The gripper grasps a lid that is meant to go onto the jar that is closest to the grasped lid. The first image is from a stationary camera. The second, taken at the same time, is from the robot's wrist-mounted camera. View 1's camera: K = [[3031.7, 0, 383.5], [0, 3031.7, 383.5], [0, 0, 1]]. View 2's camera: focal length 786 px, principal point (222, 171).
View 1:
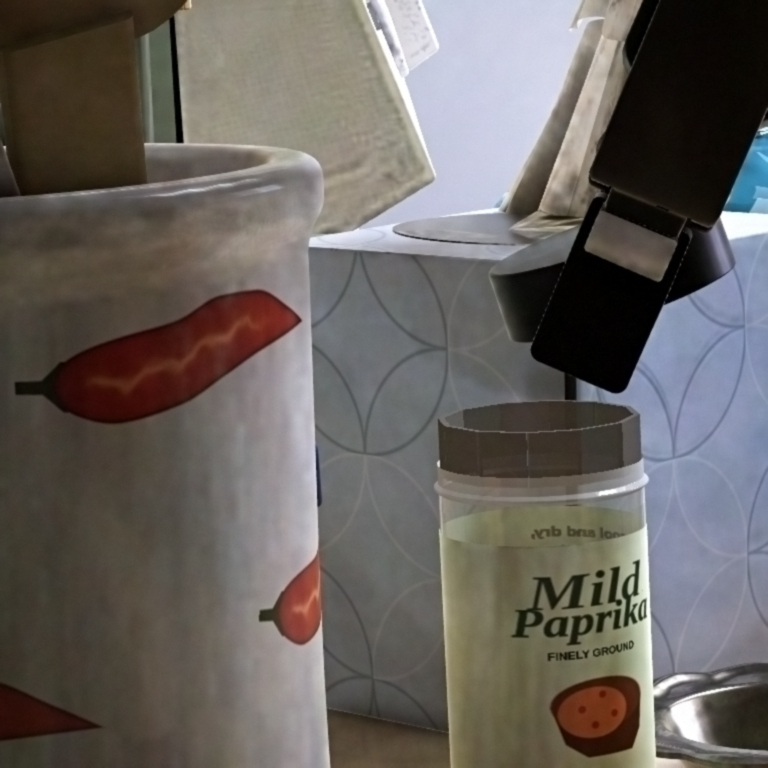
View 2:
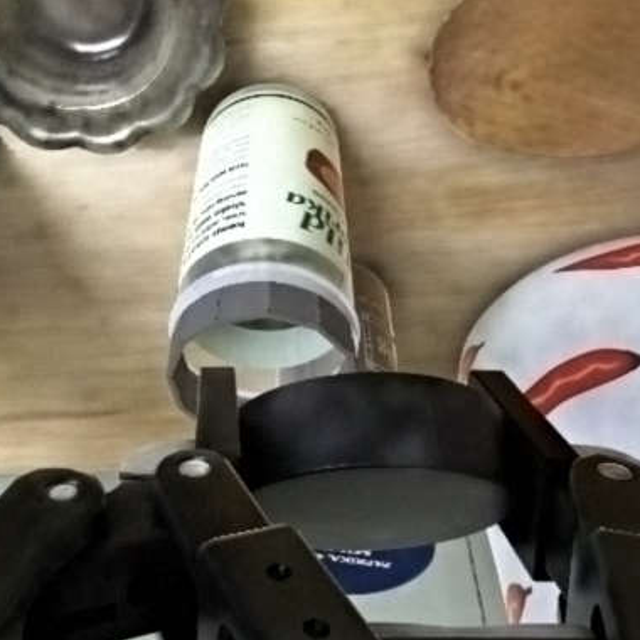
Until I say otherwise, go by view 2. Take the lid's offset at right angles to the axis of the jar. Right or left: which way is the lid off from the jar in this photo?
It's off to the right.
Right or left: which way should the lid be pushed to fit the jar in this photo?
It should be pushed to the left.
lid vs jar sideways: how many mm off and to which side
20.0 mm, right
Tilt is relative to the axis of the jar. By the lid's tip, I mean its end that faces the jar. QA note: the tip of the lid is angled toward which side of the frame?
Left
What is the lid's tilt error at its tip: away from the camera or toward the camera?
The tip is off by 17° toward the camera.
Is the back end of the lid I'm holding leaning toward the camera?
No.
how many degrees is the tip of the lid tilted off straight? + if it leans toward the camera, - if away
+17°
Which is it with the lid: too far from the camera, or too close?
Too close to the camera, 19.2 mm.
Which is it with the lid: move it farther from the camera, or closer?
Move it farther from the camera, 19.2 mm.
